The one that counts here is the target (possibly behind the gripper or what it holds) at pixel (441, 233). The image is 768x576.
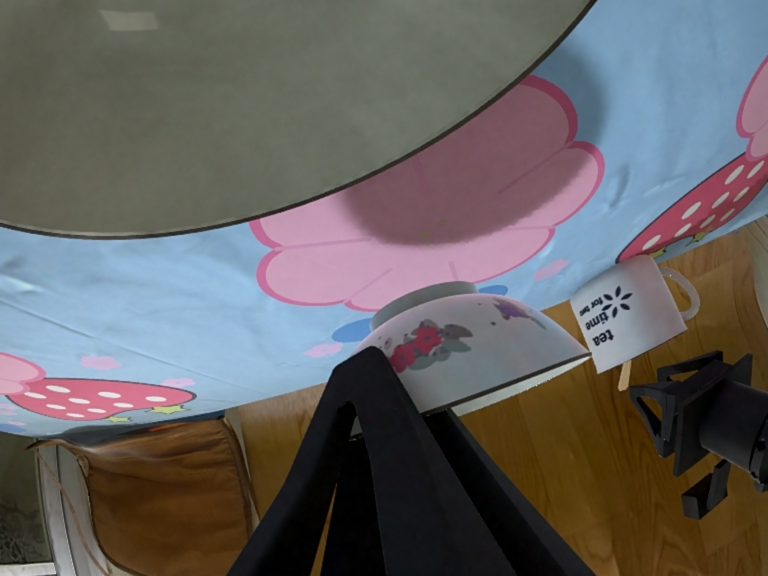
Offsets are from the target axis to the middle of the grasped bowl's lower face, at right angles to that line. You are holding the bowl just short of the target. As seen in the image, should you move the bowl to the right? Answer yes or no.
Yes

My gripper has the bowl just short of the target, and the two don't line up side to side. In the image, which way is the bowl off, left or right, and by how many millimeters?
Left, 16.0 mm

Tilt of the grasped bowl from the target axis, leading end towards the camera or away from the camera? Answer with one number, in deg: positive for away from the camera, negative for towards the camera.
0.3

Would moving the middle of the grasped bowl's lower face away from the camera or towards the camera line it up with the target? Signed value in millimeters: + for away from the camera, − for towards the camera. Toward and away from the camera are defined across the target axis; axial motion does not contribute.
12.9

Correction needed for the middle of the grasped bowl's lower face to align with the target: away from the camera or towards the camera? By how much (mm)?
12.9 mm away

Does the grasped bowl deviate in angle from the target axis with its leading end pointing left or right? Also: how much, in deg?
1.5° left
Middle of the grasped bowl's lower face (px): (424, 310)
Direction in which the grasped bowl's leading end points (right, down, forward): [-0.28, -0.87, 0.42]
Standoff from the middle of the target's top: 33.6 mm
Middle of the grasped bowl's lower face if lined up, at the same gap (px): (469, 305)
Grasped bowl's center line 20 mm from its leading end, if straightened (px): (442, 364)
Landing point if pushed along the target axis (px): (398, 232)
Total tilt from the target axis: 1.5°
